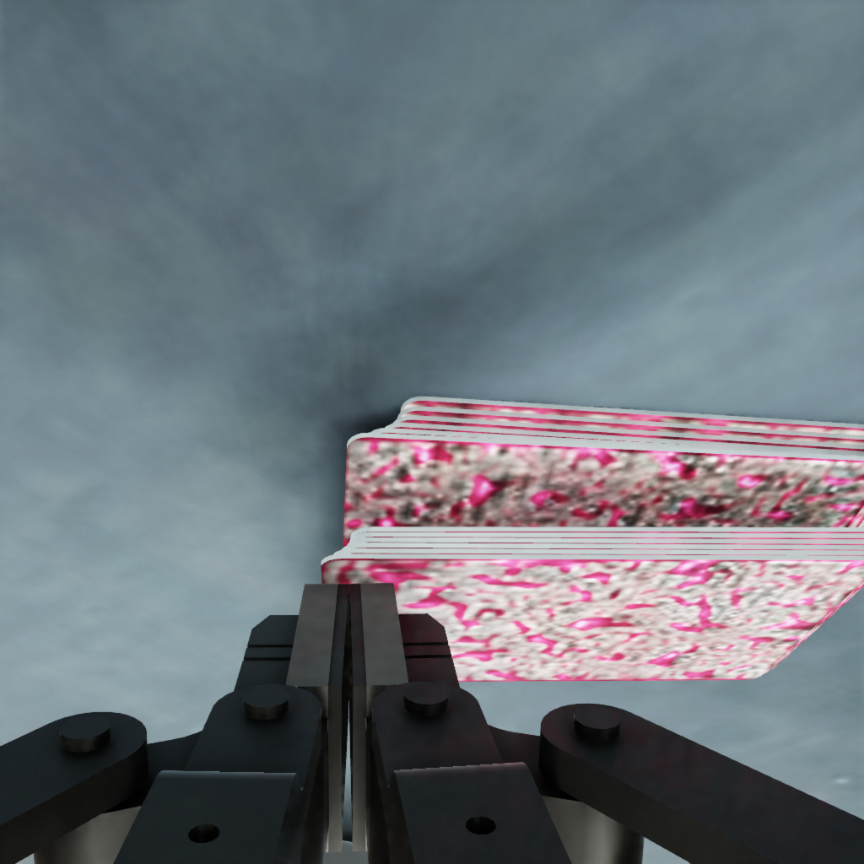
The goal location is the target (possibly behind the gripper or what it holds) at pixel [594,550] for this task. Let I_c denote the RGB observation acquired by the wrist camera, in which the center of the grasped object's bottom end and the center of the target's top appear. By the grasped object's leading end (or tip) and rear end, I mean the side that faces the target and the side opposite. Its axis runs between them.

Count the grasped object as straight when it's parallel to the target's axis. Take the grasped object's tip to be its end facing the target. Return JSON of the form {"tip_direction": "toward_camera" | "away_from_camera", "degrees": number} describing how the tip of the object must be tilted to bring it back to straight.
{"tip_direction": "away_from_camera", "degrees": 7.5}
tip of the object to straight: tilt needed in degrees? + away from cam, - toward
+7.5°
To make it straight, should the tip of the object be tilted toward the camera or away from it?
The tip should be tilted 7.5° away from the camera.
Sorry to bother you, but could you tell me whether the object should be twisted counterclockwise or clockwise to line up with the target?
Clockwise
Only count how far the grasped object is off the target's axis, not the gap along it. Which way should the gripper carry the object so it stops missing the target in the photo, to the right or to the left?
It should carry it to the right.
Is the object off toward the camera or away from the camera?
away from the camera
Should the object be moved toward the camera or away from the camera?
toward the camera
